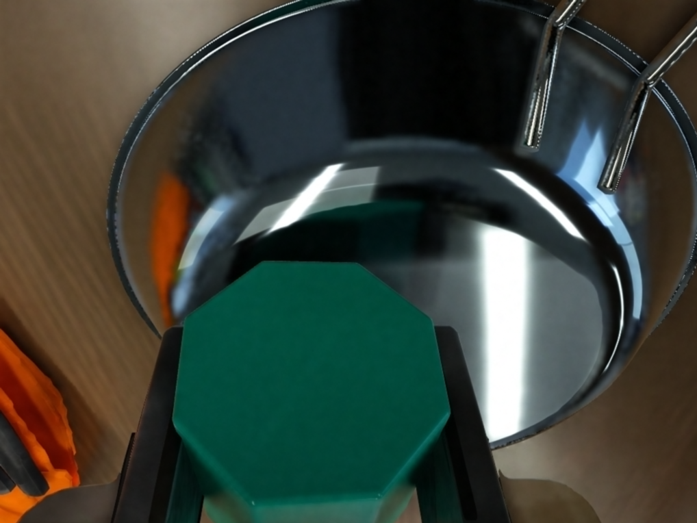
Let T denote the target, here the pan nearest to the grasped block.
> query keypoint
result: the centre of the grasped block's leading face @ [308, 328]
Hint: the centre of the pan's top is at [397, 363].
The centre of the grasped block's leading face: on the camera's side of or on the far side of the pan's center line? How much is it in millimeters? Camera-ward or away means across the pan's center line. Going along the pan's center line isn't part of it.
Camera's side, 15 mm

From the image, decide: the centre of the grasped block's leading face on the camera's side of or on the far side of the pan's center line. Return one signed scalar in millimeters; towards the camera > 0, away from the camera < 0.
+15

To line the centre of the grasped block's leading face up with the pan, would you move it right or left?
Right

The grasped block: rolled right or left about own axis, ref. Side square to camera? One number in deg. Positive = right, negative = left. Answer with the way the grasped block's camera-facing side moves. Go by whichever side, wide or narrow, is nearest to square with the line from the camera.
+1

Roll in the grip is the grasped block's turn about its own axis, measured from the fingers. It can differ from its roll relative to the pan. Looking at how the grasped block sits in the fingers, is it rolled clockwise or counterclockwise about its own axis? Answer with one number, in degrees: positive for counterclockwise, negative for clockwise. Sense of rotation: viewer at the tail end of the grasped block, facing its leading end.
0

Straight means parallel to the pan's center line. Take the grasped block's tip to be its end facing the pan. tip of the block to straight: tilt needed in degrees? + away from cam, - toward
+6°

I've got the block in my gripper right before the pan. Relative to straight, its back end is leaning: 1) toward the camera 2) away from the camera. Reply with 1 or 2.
2

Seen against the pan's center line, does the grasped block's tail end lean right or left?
Right

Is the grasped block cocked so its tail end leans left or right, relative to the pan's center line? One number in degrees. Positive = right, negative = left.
+5

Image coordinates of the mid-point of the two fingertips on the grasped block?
[310, 361]

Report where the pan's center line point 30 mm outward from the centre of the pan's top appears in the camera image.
[400, 504]

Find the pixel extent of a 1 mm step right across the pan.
4.7

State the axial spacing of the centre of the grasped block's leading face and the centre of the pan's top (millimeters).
4 mm

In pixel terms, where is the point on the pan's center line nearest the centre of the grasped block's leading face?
[397, 380]

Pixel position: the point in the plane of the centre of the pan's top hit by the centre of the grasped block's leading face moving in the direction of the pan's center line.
[310, 311]
